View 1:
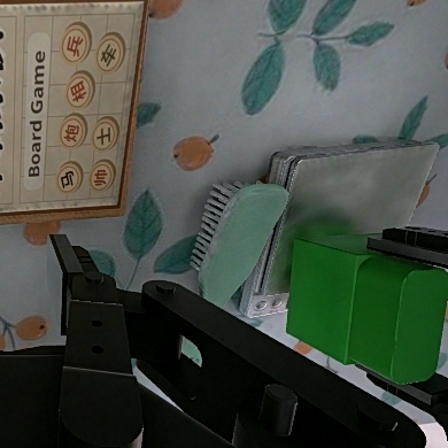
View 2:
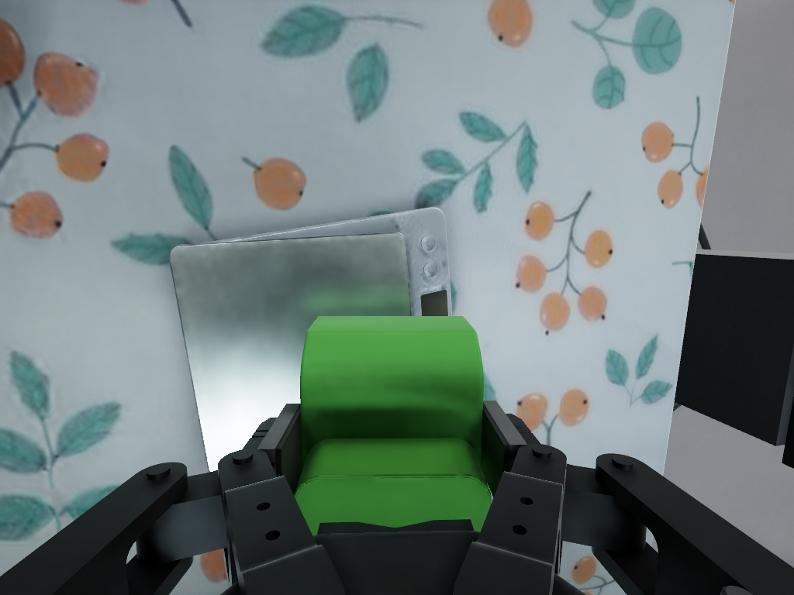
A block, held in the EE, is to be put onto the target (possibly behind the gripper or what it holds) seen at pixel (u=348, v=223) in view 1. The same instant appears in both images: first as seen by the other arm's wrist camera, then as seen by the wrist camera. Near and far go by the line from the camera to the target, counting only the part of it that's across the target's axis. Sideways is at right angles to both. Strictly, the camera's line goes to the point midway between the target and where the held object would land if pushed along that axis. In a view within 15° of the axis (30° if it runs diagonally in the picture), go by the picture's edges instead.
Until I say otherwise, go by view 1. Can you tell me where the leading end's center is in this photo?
[332, 282]

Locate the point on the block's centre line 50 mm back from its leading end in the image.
[426, 316]

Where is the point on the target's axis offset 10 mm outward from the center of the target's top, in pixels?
[364, 230]

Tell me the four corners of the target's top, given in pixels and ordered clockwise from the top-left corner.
[295, 159], [443, 141], [391, 276], [262, 298]

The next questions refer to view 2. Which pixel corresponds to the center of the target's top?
[308, 351]

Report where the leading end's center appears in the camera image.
[391, 386]

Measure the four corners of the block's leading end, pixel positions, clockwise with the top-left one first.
[317, 315], [465, 315], [460, 452], [321, 453]

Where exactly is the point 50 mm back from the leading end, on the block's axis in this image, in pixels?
[392, 448]

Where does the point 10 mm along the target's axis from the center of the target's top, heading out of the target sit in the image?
[310, 357]

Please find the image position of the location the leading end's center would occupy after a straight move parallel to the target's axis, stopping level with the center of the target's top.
[383, 375]

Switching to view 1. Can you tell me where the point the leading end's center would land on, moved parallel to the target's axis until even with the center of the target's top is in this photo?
[313, 270]

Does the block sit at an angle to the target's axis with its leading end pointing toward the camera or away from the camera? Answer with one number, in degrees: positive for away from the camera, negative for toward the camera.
+7

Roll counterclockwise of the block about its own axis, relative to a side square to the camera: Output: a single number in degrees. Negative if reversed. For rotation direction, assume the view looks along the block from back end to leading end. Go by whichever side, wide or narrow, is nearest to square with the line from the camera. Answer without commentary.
+21

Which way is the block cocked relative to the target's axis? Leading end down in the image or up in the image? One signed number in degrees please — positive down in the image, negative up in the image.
+12

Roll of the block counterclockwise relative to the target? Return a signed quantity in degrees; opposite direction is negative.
-5

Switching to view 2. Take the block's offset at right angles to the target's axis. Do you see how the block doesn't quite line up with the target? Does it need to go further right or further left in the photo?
It needs to go further left.

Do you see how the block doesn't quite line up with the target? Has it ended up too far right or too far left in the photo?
It's ended up too far right.
